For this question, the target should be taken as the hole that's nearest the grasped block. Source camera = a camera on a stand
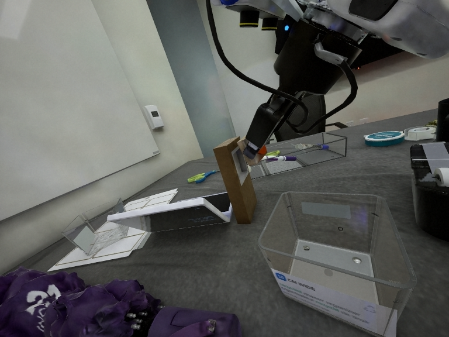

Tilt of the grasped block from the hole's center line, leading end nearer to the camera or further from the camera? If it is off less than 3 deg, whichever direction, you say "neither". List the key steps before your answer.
If it were straight, the grasped block would be seen about 75° from end-on
It's seen about 54° from end-on
Its rear end leans 75 - 54 = 21° nearer to the camera, so its leading end points further from the camera
So: Further
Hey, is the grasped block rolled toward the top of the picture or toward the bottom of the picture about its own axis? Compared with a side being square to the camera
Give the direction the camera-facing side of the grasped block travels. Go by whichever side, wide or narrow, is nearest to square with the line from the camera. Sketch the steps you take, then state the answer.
Across its leading end, its midline runs from [242, 137] to [254, 160]
Square to the camera, that would run from [244, 136] to [253, 161]
So it's rolled about 15° toward the bottom of the picture
So: Down
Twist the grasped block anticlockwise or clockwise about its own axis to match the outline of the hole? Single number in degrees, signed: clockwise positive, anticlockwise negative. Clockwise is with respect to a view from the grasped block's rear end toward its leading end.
5
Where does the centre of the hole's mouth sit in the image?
[241, 163]
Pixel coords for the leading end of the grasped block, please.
[249, 149]
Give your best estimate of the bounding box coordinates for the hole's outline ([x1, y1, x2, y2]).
[233, 146, 247, 182]
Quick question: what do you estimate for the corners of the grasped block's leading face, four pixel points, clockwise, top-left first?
[236, 142], [248, 132], [259, 154], [249, 166]
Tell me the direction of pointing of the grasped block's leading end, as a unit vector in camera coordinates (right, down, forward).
[-0.66, 0.19, 0.72]
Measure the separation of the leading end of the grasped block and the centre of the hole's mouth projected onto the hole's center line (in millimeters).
18.4 mm
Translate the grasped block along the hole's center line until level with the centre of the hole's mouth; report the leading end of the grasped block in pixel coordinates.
[240, 151]
